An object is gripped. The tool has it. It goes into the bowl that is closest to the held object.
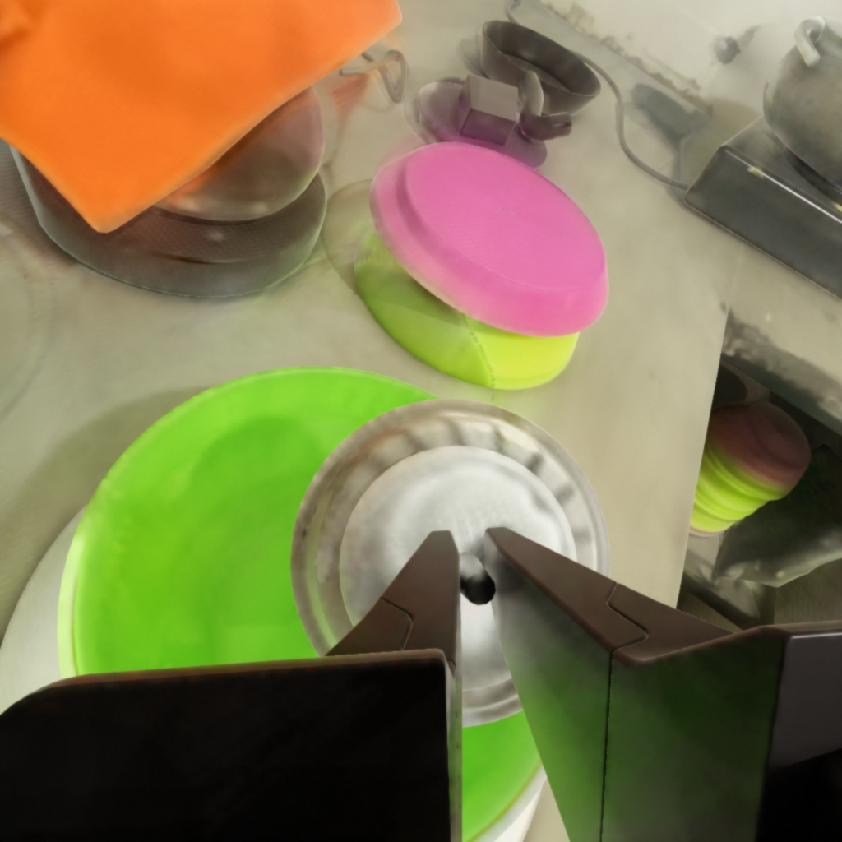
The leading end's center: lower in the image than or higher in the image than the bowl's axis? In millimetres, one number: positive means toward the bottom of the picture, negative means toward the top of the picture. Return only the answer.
9
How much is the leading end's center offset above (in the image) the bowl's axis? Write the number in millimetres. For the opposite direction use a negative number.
-9
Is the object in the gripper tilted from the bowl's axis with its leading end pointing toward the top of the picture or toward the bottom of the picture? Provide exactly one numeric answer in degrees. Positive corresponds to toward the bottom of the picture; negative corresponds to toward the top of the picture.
-29
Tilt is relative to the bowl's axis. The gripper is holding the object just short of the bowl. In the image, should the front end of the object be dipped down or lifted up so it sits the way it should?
down
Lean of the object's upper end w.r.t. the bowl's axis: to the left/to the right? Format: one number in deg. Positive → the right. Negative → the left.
-15
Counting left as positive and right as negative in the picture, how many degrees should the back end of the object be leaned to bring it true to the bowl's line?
-15°
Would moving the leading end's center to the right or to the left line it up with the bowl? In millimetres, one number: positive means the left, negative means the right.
15
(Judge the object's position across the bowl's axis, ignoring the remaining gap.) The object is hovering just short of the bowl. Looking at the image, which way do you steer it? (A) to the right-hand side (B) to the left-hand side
B
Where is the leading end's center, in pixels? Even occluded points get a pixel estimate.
(452, 556)
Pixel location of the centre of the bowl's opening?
(359, 565)
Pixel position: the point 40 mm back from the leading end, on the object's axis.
(474, 583)
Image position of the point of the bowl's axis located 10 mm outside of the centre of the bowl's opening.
(368, 553)
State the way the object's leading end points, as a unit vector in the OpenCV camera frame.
[-0.05, 0.12, 0.99]
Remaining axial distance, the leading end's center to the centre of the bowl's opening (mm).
38 mm
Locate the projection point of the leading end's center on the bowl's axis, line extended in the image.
(397, 513)
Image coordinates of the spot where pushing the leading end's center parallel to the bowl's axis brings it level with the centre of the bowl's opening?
(403, 600)
